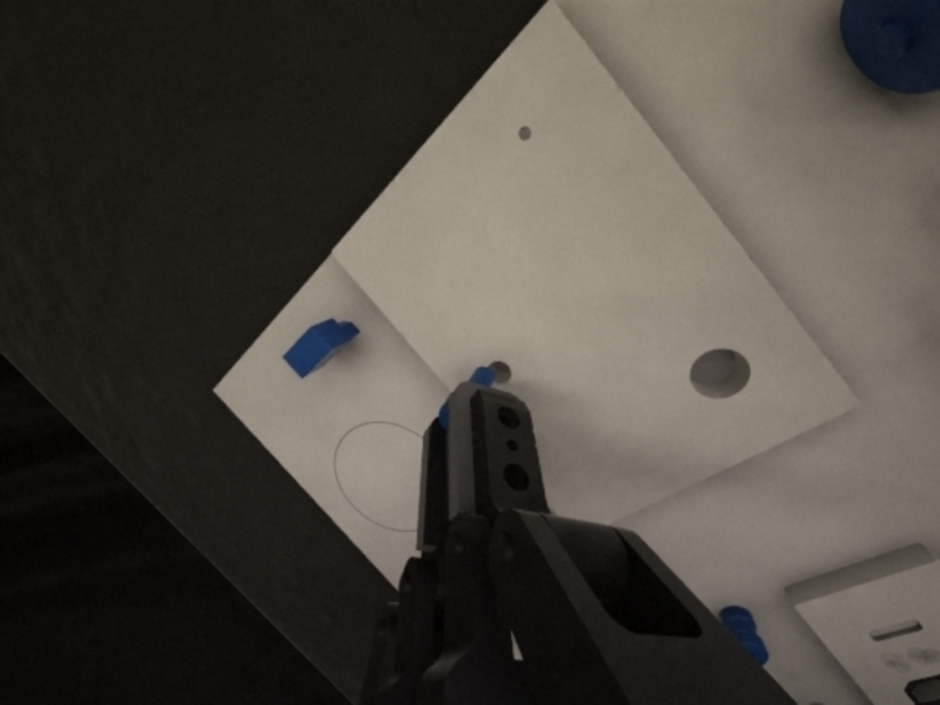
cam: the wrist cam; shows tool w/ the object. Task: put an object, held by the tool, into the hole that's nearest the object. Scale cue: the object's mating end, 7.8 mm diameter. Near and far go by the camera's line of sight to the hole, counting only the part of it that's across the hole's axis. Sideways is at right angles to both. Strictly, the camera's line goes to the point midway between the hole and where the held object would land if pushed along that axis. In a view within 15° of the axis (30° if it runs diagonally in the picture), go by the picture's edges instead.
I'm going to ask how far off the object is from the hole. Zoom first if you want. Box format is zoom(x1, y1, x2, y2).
zoom(430, 290, 580, 440)
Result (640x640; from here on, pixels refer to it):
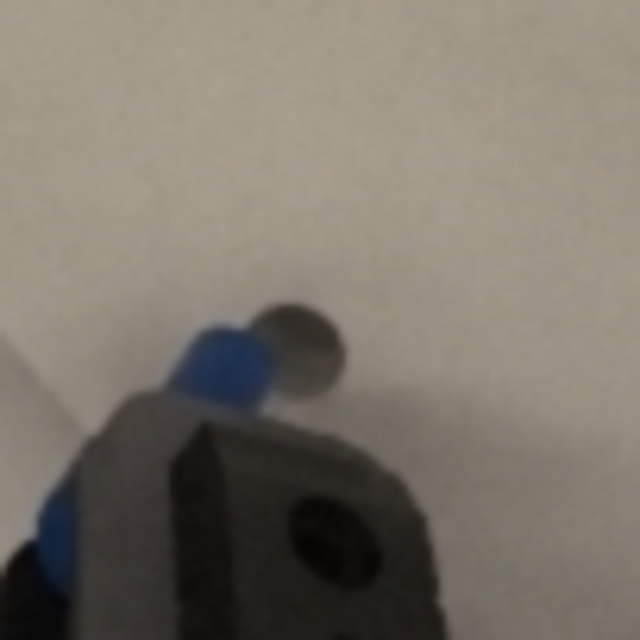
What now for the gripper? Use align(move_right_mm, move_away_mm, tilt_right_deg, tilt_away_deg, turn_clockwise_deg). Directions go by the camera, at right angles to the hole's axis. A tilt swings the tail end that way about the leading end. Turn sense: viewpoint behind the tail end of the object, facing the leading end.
align(3.9, 0.5, 0, -11, 0)
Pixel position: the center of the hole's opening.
(292, 354)
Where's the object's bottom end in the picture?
(232, 364)
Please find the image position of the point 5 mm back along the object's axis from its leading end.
(213, 395)
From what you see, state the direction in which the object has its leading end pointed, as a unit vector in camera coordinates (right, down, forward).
[0.33, -0.45, 0.83]
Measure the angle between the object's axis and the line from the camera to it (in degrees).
36°
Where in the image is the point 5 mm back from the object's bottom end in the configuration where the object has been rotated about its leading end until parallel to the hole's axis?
(218, 386)
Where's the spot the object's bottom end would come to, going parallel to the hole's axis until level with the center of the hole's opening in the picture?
(255, 327)
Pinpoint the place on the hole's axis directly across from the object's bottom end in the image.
(271, 393)
